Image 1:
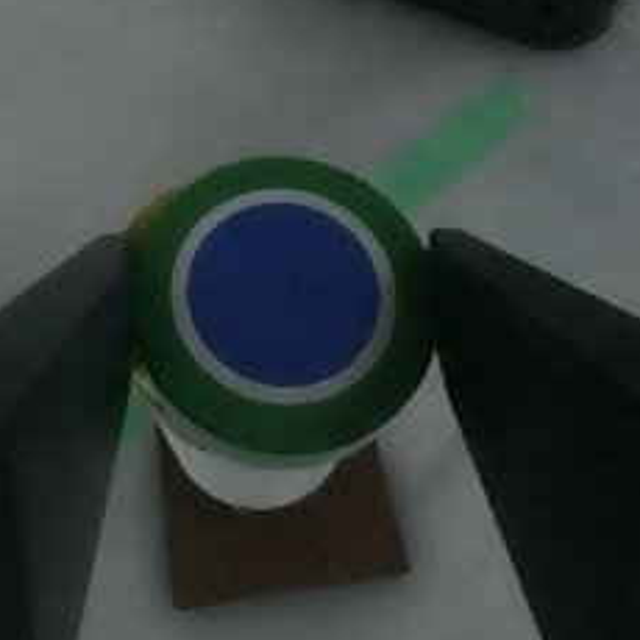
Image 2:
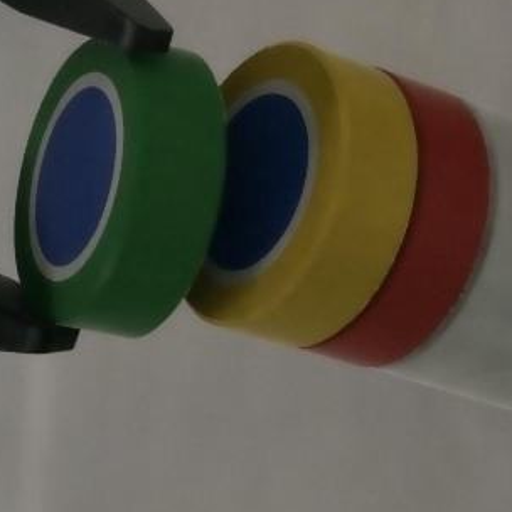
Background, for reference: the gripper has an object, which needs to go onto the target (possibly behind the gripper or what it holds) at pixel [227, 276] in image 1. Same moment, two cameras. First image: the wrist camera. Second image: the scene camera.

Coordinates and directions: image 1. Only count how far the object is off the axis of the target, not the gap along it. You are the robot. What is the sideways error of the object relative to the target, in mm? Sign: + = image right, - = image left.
+6.1 mm
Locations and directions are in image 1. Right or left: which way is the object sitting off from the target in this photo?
right
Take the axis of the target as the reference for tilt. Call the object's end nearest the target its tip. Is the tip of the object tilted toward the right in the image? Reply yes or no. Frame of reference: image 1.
no
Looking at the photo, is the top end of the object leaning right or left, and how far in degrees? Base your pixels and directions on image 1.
Right, 5°
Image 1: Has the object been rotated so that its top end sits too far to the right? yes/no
yes
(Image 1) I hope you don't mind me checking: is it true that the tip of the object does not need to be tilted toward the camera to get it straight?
No
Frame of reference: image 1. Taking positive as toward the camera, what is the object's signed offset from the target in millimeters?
+11.3 mm
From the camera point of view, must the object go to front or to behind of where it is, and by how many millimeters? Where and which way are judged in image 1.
To behind, 11.3 mm
